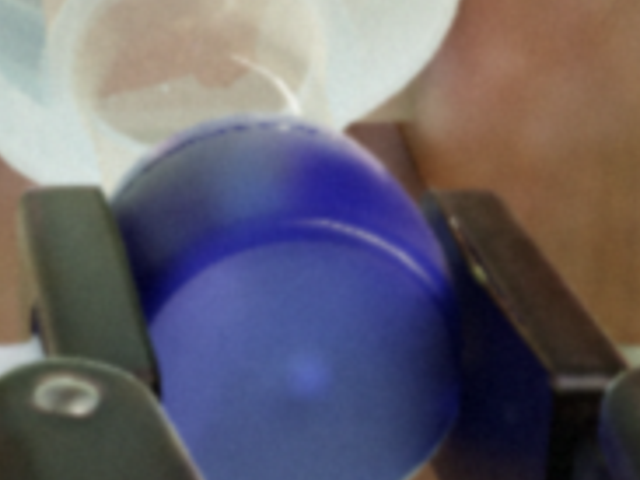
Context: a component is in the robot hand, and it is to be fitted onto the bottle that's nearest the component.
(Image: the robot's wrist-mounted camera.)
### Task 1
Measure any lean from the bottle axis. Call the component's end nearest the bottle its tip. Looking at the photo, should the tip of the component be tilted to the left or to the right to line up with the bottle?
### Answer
To the right.
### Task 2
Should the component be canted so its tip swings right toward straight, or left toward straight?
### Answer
Right
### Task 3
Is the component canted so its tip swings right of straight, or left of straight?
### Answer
Left
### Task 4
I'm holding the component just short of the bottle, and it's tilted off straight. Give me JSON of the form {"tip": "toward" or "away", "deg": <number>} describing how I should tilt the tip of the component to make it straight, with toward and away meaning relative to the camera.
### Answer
{"tip": "toward", "deg": 6.5}
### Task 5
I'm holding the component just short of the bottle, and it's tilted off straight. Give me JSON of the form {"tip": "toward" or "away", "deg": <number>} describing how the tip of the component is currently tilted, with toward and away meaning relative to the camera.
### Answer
{"tip": "away", "deg": 6.5}
